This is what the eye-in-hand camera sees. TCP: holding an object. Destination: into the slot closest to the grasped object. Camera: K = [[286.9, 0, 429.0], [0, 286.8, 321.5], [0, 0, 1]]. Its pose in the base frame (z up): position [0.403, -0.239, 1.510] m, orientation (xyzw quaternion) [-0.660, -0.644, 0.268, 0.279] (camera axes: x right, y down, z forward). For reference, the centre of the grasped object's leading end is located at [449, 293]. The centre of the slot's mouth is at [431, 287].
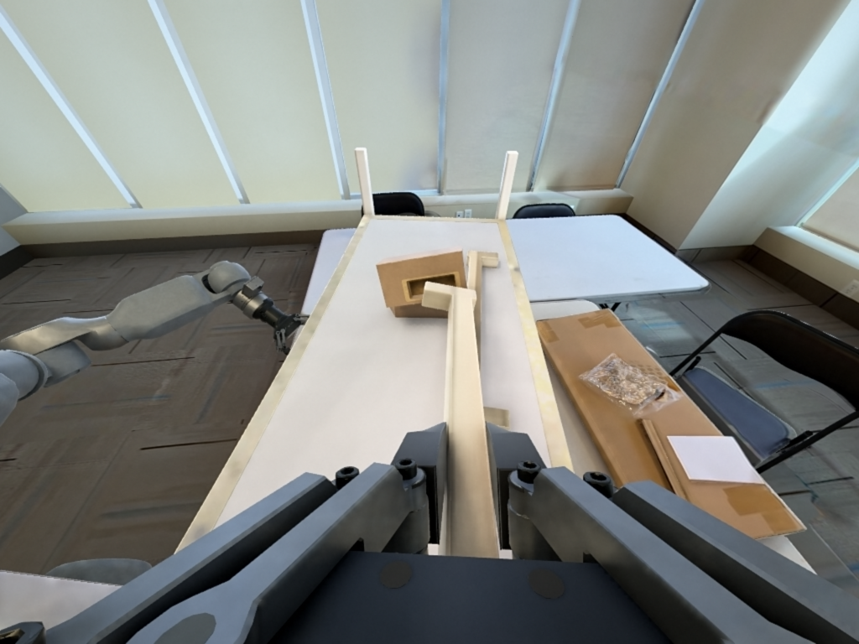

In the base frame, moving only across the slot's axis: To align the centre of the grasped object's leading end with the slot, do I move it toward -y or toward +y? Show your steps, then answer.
Move to the right ≈ -16.4 mm, along [0.20, 0.97, -0.16]
Move away from the viewer ≈ 3.9 mm, along [0.32, -0.22, -0.92]
y: -16.4 × 0.97 + 3.9 × -0.22 = -16.8 mm
Answer: -y

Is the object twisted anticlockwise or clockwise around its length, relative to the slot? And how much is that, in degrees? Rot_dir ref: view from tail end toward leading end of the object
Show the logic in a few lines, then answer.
Across its leading end, its midline runs from [424, 289] to [473, 298]
Matched to the slot, that would run from [424, 297] to [474, 290]
So it's rolled about 20° clockwise
Answer: 20° clockwise

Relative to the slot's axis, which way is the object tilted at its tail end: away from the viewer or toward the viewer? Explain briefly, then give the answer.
If it were straight, the object would be seen about 18° from end-on
It's seen about 26° from end-on
Its tail end leans 26 - 18 = 8° away from the viewer, so its leading end points toward the viewer
Answer: Away

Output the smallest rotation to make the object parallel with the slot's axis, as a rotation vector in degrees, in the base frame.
[0, -8, -2]

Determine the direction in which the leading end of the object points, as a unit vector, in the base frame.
[-0.97, 0.11, -0.22]

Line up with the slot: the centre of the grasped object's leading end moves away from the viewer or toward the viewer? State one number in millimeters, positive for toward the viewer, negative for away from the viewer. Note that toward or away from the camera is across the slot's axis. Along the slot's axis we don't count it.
-3.9

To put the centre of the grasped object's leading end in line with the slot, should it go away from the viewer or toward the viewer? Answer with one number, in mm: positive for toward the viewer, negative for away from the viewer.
-3.9

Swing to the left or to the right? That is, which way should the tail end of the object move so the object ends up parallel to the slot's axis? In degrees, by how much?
3° left

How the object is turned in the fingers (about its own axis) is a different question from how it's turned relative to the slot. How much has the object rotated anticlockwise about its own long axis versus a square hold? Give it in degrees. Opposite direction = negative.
-15
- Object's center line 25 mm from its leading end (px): [448, 308]
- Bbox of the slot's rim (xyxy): [406, 273, 457, 299]
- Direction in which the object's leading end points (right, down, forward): [0.08, -0.52, 0.85]
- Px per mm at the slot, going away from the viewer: 1.0
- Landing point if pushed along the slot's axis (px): [449, 287]
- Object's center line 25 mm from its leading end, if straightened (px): [447, 303]
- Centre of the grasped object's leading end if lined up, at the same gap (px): [429, 293]
